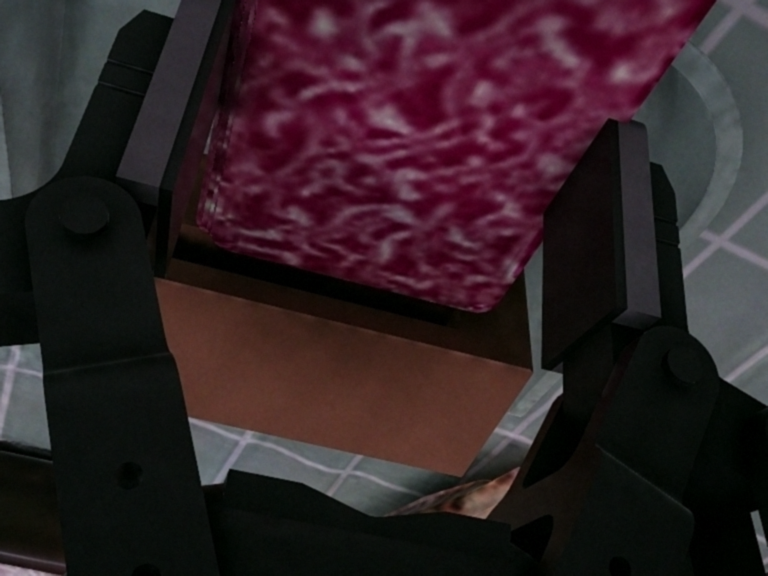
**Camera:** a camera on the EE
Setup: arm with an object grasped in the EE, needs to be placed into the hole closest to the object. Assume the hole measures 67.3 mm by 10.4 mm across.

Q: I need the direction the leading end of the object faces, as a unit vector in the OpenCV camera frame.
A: [-0.29, 0.58, 0.76]
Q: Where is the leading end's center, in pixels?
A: (349, 271)
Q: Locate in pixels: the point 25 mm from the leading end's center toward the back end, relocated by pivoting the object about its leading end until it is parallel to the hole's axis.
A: (384, 175)
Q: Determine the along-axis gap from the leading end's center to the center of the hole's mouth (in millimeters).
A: 5.2
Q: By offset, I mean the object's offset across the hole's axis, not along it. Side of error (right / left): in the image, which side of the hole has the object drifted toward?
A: Right
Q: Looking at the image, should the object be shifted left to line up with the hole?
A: Yes
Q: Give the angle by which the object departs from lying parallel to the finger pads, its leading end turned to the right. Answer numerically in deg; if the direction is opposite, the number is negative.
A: 0
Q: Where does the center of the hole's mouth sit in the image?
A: (308, 273)
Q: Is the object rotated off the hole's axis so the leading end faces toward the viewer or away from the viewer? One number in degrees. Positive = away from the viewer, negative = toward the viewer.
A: +6
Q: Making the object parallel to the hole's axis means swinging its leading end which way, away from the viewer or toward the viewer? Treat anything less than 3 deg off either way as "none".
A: Toward
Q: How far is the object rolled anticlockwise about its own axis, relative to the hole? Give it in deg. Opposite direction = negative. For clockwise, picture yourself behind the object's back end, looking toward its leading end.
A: +2
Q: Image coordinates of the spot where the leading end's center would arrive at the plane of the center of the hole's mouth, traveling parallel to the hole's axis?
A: (343, 288)
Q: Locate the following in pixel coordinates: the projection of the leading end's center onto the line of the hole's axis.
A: (313, 255)
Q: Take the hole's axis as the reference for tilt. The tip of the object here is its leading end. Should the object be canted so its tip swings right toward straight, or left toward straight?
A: Right
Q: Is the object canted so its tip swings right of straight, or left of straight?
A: Left
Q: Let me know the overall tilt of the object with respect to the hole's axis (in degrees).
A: 7
